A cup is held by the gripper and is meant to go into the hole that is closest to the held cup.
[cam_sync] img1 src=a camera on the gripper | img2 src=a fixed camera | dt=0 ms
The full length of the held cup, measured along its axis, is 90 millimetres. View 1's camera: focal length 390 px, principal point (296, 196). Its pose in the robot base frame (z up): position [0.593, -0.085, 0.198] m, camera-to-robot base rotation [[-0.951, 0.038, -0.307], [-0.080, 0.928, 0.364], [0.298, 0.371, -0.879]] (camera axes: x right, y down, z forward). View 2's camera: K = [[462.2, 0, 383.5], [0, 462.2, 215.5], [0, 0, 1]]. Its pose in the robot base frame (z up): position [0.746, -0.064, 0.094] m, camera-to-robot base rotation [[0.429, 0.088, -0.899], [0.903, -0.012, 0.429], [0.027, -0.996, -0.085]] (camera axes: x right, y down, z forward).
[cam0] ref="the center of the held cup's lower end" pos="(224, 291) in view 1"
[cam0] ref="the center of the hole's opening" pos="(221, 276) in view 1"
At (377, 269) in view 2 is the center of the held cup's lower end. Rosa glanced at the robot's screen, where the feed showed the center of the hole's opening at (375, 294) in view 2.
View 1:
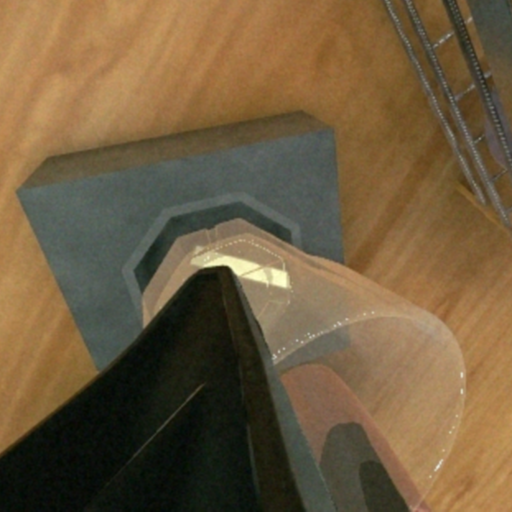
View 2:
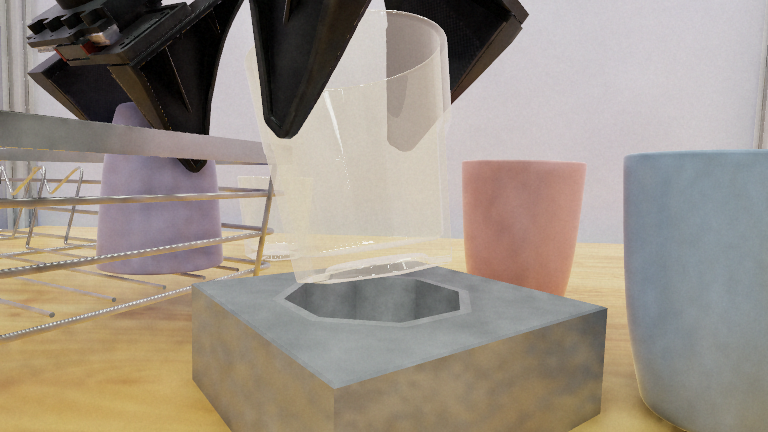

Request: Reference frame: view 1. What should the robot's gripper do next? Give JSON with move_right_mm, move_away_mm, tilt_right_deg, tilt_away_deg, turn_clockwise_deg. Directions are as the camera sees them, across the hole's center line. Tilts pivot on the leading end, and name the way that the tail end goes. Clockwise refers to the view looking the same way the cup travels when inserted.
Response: {"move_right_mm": 0.4, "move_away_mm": -0.5, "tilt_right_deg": -11, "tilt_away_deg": 4, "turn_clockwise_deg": 0}
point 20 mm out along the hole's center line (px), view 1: (228, 303)
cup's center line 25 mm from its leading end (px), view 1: (244, 322)
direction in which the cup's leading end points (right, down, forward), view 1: [-0.46, -0.26, 0.85]
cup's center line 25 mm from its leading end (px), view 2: (369, 210)
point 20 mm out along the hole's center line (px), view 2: (376, 247)
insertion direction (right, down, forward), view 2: [-0.03, 1.00, 0.08]
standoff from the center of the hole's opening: 10.8 mm
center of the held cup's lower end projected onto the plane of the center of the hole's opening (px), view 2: (376, 294)
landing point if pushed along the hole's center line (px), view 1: (221, 277)
